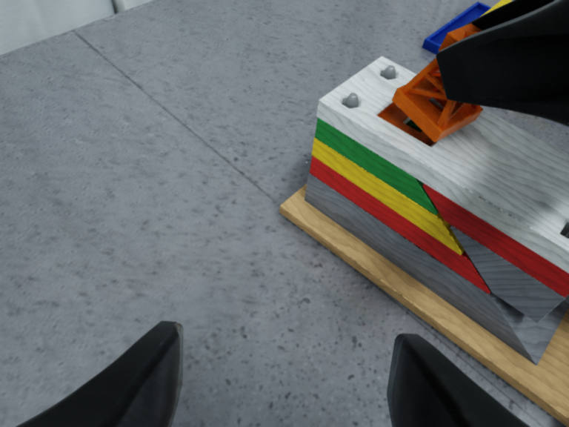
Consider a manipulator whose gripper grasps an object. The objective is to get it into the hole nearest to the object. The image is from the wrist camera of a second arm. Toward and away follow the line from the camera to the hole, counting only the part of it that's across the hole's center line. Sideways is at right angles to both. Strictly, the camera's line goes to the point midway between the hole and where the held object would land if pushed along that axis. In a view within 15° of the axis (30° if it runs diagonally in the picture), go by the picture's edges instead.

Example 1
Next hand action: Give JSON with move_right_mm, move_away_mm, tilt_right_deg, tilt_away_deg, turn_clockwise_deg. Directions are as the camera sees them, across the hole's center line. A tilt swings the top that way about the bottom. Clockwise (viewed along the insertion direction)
{"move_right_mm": -5.4, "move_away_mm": 2.0, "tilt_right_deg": -7, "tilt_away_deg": 3, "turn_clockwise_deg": -12}
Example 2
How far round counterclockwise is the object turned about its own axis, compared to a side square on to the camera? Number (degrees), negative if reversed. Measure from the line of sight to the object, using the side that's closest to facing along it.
-23.4
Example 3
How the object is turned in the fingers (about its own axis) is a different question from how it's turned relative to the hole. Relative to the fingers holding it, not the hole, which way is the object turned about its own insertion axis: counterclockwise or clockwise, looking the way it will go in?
Clockwise
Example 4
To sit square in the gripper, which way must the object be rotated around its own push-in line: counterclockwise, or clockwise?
It must be rotated counterclockwise, by 12.2 degrees.
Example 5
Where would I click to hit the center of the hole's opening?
(419, 114)
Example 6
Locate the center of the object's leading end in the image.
(433, 110)
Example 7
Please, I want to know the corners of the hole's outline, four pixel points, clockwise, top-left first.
(374, 113), (409, 85), (463, 115), (431, 146)
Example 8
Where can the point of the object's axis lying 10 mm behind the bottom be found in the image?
(442, 95)
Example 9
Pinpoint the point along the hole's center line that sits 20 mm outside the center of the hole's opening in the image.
(432, 80)
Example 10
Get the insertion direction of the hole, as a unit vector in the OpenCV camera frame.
[-0.07, 0.62, 0.78]
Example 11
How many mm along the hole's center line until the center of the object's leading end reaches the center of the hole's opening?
6 mm
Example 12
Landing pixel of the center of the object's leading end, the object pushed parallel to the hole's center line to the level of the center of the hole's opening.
(429, 120)
